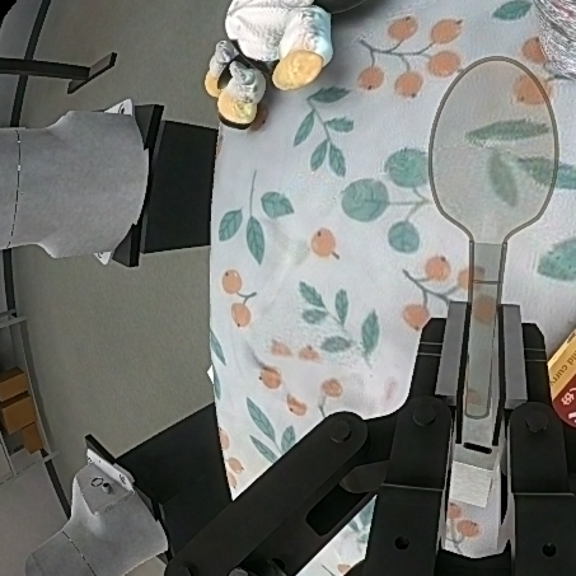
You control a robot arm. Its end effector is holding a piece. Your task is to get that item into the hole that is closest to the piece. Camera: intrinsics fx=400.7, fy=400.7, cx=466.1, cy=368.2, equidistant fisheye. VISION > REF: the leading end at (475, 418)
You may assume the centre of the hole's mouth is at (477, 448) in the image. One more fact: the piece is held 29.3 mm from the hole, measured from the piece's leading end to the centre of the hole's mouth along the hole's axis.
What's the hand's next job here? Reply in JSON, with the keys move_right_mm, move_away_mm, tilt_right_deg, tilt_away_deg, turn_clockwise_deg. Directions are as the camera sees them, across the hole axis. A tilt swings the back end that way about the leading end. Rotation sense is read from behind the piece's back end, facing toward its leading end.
{"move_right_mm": 2.1, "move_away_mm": 1.9, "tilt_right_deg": 0, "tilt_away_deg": 1, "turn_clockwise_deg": 13}
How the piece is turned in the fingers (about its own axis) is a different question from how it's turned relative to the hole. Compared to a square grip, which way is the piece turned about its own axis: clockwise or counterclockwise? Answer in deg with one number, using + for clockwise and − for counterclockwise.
0
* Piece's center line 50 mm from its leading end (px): (481, 336)
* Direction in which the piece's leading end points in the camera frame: [-0.02, 0.62, 0.79]
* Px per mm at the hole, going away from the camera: 1.8
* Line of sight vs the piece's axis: 31 degrees
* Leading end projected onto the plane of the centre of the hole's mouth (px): (472, 451)
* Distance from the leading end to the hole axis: 2.8 mm
